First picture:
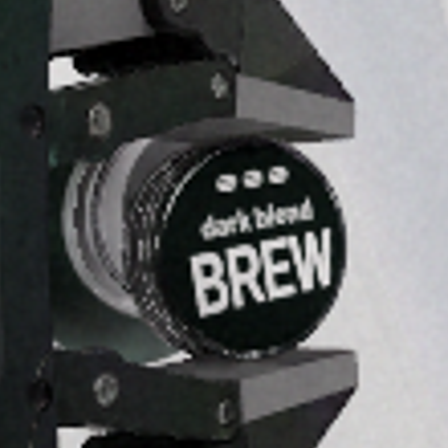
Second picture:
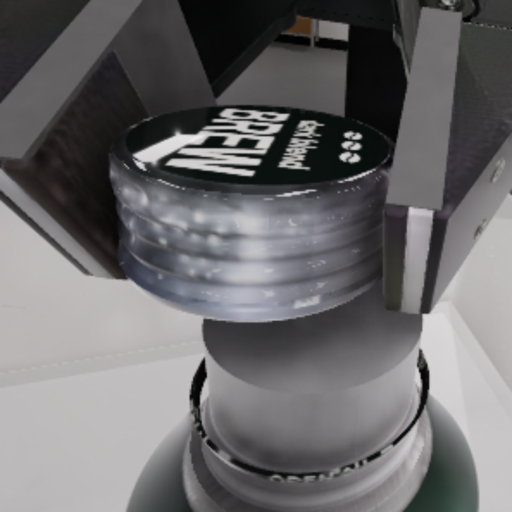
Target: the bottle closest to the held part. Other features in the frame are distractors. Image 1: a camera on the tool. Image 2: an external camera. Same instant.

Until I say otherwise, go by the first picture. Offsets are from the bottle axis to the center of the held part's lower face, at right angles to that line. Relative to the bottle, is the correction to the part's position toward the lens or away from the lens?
Away from the lens
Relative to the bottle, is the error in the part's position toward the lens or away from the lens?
Toward the lens
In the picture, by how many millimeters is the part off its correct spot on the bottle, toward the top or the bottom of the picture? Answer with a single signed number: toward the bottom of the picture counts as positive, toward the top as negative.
+7.8 mm
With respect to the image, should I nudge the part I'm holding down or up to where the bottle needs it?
up
